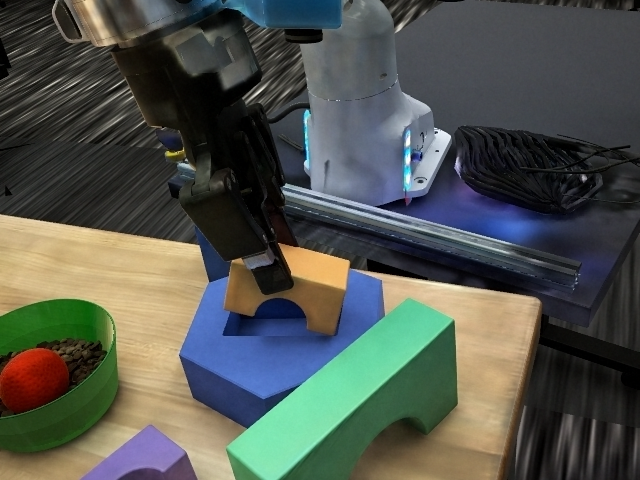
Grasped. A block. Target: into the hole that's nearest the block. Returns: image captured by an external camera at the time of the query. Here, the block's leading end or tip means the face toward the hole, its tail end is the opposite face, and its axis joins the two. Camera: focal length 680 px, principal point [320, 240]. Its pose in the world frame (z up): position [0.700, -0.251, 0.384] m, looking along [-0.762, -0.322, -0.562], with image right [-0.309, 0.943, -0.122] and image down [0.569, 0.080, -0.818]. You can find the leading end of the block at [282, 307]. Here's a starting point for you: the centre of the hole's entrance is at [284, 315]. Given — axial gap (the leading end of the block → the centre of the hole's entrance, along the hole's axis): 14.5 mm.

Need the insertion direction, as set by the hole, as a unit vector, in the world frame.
[0.00, 0.00, -1.00]
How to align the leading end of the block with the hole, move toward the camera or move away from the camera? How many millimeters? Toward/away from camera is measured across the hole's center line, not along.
Away, 9.3 mm
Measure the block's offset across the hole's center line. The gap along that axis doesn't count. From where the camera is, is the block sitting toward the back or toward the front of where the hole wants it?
front
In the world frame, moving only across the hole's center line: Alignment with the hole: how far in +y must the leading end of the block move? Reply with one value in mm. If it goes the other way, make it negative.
-4.2
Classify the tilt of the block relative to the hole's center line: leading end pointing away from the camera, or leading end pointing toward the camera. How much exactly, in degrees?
Toward, 1.1°
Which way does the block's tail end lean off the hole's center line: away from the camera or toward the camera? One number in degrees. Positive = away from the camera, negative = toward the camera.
1.1
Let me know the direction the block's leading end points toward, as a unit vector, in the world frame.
[0.18, -0.30, -0.94]
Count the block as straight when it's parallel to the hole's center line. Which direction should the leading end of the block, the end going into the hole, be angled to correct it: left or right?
right
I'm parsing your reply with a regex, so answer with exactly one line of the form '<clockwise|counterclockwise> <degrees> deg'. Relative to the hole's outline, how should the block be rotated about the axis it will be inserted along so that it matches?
clockwise 2.2 deg
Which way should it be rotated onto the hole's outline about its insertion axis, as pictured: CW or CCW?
CW
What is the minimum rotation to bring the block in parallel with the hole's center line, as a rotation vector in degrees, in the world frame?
[18, 11, 0]
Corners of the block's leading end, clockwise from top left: [233, 280], [337, 305], [334, 337], [222, 310]
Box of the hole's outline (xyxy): [221, 294, 344, 336]
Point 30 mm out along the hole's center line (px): [277, 282]
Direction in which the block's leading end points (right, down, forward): [-0.23, 0.84, 0.49]
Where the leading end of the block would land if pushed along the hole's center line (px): [285, 323]
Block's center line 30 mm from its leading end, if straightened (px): [275, 273]
